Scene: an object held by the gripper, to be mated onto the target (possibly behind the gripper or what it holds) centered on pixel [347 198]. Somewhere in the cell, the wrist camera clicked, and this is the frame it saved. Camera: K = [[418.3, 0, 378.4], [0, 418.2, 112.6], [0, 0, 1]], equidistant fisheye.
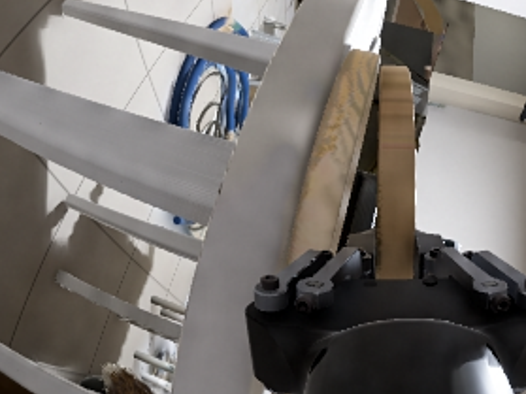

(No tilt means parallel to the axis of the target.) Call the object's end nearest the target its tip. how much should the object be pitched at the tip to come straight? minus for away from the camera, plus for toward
+3.4°
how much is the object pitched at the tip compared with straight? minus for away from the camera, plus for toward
-3.4°
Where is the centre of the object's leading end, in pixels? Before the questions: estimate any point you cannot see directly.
(377, 208)
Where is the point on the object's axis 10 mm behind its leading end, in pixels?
(391, 208)
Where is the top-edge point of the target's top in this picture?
(380, 63)
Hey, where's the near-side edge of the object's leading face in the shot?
(376, 210)
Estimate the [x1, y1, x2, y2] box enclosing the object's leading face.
[374, 66, 380, 350]
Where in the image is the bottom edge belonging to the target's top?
(314, 334)
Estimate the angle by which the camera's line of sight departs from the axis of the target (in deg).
88.8
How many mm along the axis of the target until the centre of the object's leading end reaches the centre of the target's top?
23 mm
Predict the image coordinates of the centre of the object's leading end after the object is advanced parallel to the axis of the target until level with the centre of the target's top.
(346, 200)
